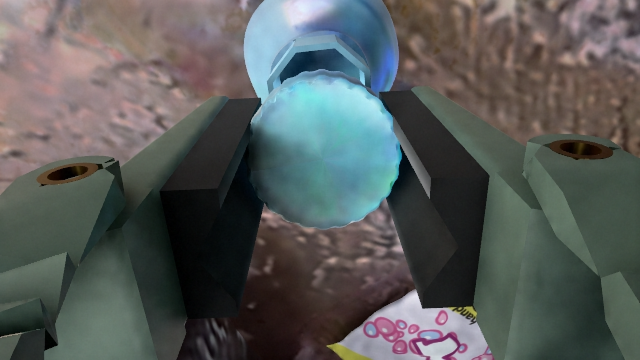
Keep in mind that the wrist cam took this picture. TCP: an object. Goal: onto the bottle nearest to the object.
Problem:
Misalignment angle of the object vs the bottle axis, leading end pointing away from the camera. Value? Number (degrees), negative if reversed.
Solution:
7
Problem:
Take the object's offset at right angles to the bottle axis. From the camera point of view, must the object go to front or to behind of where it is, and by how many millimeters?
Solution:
To front, 8.3 mm
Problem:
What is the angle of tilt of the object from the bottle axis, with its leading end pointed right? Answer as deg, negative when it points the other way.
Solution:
-1
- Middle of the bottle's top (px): [320, 96]
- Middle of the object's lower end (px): [322, 137]
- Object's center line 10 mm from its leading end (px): [322, 147]
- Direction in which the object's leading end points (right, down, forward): [-0.01, -0.31, 0.95]
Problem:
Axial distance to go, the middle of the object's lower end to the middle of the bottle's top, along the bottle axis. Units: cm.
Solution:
Hard to tell from nearly end-on: probably 0.20 to 1.40 cm. A look from the side would settle it.
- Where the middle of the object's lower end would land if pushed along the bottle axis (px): [322, 129]
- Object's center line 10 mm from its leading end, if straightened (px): [322, 153]
